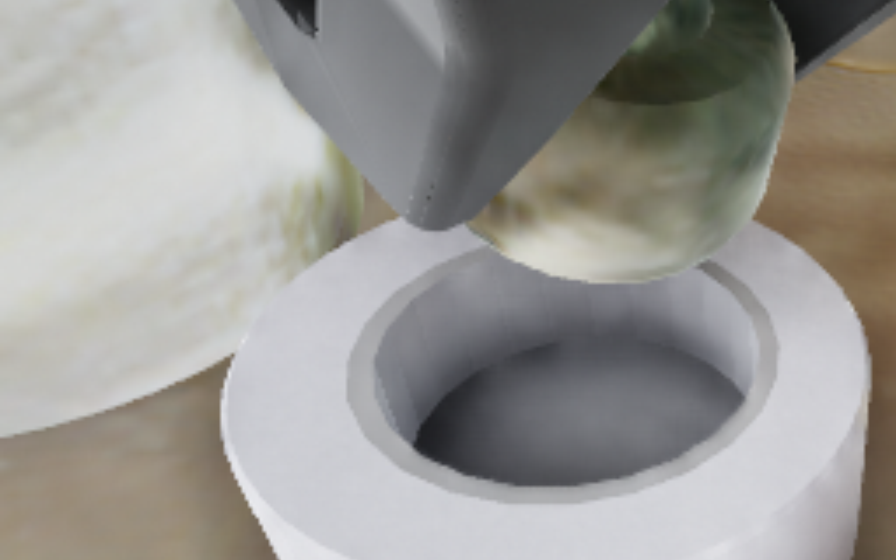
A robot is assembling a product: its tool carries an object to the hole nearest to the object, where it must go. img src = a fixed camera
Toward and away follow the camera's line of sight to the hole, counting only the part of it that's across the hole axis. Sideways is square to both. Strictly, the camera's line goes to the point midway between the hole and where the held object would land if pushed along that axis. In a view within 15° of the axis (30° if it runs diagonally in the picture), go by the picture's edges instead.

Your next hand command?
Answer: Tilt the object's top 8° to the left and 14° further from the camera, pivoting on its lower end. Move the object 3.3 mm to the left and 13.1 mm nearer to the camera. Then slide it straight in.
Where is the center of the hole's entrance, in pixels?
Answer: (577, 352)
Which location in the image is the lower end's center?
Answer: (598, 166)
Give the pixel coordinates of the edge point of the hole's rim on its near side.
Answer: (594, 484)
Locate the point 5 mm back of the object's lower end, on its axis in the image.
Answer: (603, 120)
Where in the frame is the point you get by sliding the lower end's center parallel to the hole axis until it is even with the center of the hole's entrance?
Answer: (608, 236)
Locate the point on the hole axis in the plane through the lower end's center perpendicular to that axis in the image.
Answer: (564, 281)
